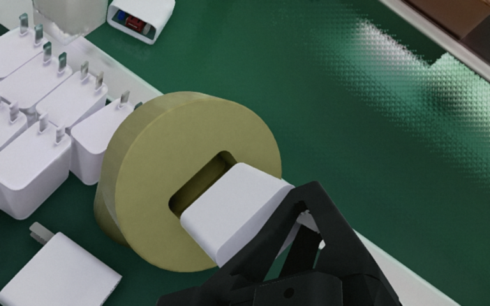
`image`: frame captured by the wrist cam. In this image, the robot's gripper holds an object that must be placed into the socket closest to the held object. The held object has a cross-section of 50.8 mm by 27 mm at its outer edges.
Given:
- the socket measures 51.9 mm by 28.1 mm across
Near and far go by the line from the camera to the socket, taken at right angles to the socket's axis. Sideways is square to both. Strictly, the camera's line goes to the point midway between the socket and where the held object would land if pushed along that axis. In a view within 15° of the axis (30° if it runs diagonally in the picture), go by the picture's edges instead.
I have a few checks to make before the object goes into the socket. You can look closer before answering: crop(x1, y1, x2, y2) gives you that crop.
crop(110, 76, 340, 306)
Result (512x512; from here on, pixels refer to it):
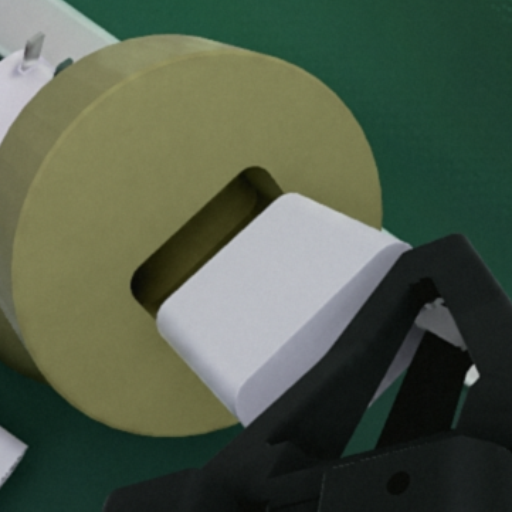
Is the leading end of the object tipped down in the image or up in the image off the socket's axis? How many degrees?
0°
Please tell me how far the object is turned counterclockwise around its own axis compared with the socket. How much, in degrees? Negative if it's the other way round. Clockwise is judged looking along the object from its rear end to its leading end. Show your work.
Across its leading end, its midline runs from (177, 353) to (321, 219)
Matched to the socket, that would run from (178, 354) to (320, 218)
So it's rolled about 1° clockwise
So: -1
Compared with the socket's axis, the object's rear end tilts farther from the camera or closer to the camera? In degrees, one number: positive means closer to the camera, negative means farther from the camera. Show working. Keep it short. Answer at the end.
If it were straight, the object would be seen about 35° from end-on
It's seen about 30° from end-on
Its rear end leans 35 - 30 = 5° closer to the camera, so its leading end points farther from the camera
So: 5
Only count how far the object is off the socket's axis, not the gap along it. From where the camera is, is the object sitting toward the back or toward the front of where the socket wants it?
front
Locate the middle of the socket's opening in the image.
(218, 251)
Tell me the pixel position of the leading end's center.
(251, 284)
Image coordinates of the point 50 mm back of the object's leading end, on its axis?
(346, 354)
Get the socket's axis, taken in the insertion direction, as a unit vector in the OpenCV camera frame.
[-0.50, -0.23, 0.83]
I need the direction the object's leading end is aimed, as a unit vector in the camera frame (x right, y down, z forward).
[-0.45, -0.18, 0.88]
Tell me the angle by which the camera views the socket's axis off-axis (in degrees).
32°
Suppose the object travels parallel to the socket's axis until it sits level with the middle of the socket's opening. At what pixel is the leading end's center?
(207, 251)
